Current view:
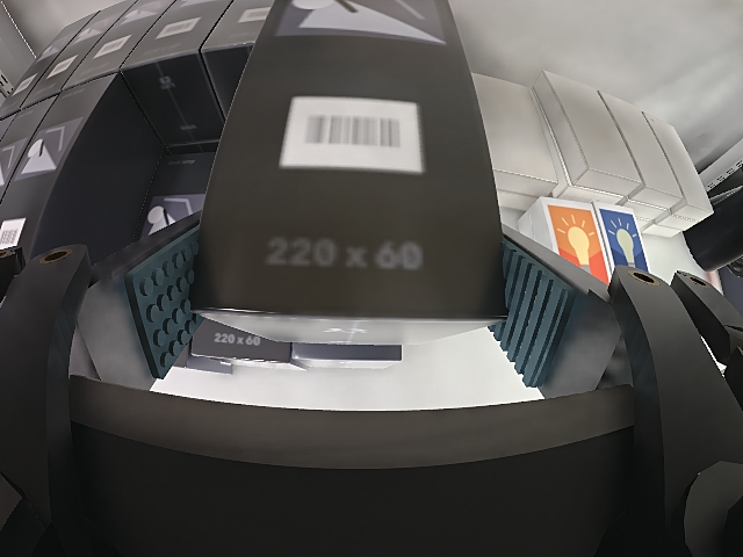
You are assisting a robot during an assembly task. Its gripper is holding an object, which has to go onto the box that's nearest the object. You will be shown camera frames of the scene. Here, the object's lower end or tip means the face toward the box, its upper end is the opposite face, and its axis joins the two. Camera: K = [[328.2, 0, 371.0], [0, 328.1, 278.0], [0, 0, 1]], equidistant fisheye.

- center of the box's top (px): [350, 231]
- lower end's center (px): [350, 181]
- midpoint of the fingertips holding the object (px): [349, 233]
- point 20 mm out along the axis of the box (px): [350, 218]
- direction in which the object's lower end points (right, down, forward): [-0.09, 0.25, 0.96]
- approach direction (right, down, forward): [-0.07, 0.31, 0.95]
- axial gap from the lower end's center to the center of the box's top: 57 mm
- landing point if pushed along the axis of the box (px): [349, 226]
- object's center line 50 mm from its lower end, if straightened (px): [352, 121]
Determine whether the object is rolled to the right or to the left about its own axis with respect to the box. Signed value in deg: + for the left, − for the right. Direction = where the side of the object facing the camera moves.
0.0
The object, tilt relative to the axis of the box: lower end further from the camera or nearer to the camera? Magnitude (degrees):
further, 4.0 degrees
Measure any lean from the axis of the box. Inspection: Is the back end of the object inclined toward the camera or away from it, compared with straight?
The back end is inclined 4.0° toward the camera.
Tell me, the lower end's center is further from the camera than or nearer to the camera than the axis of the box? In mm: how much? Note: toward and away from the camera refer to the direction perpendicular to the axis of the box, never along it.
further, 5 mm
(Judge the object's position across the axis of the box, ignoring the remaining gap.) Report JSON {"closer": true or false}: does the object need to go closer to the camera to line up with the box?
{"closer": true}
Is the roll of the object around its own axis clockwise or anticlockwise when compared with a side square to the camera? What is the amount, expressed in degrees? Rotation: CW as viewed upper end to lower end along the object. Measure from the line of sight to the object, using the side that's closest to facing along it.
anticlockwise, 0.8 degrees
